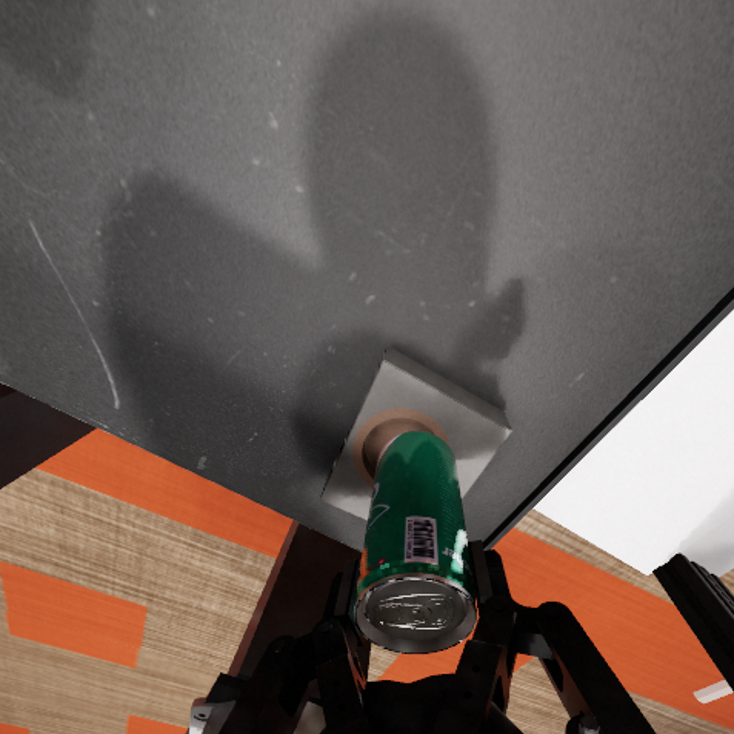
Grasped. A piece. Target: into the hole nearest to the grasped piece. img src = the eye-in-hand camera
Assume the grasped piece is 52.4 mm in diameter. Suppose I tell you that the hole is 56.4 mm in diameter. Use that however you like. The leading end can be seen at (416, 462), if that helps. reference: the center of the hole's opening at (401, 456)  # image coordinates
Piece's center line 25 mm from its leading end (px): (416, 482)
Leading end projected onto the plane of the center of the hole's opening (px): (416, 452)
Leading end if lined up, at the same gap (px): (400, 466)

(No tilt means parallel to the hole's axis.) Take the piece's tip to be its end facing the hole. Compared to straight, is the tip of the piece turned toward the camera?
Yes

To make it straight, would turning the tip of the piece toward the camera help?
No

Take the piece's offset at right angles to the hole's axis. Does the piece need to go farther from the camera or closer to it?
Farther from the camera, by 4 mm.

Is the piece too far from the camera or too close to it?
Too close to the camera, by 4 mm.

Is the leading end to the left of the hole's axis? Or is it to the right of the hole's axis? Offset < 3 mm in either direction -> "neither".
Right

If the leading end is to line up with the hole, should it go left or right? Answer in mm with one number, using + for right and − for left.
-11
